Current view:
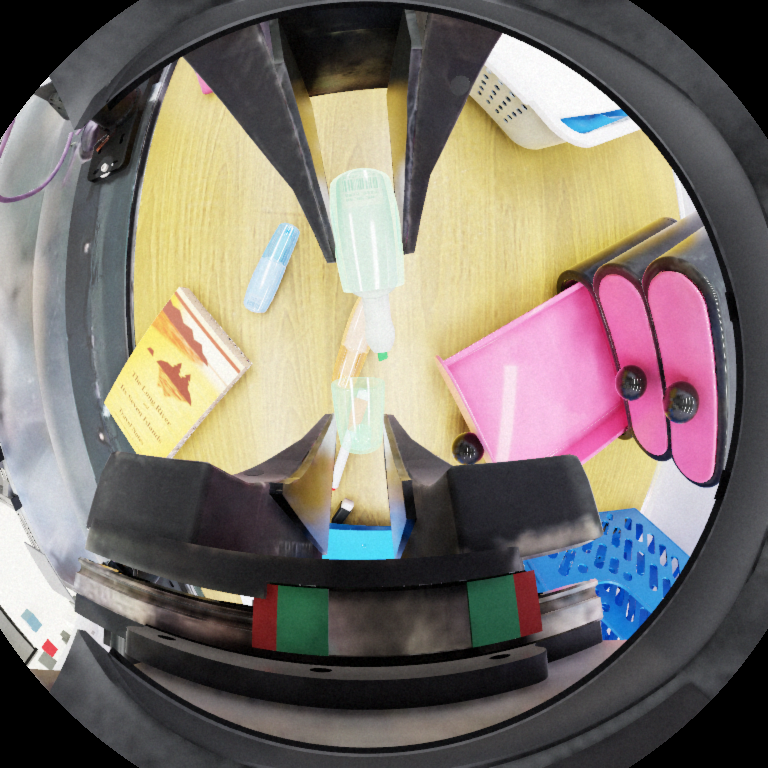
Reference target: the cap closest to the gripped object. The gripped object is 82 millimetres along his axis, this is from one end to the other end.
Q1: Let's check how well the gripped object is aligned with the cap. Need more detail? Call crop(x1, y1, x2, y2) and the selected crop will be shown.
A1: crop(280, 260, 450, 430)
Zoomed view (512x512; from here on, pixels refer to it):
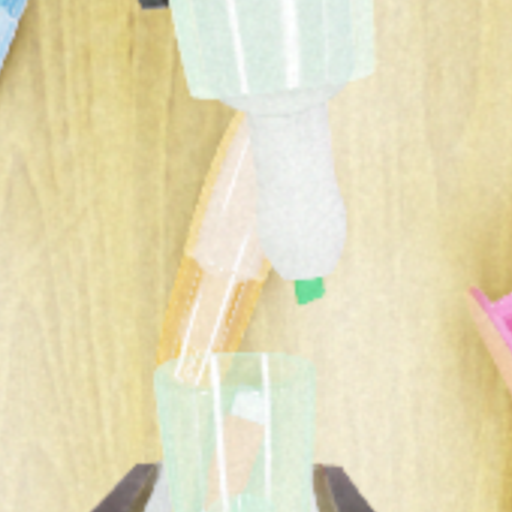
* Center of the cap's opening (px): [235, 370]
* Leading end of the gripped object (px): [311, 304]
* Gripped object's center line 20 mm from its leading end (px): [294, 174]
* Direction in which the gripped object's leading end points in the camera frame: [0.11, 0.87, 0.47]
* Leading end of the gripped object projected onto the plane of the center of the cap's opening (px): [311, 370]
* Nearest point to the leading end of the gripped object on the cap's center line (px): [232, 304]
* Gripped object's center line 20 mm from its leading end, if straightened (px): [310, 171]
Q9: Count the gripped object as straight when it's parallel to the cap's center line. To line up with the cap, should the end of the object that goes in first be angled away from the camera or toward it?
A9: toward
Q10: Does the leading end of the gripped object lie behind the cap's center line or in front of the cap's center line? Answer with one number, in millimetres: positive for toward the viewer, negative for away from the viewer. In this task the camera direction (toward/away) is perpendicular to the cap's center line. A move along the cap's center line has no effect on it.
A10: 1
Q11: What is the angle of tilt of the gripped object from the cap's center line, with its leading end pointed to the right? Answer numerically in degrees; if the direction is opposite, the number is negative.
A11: 6
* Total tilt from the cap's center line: 7°
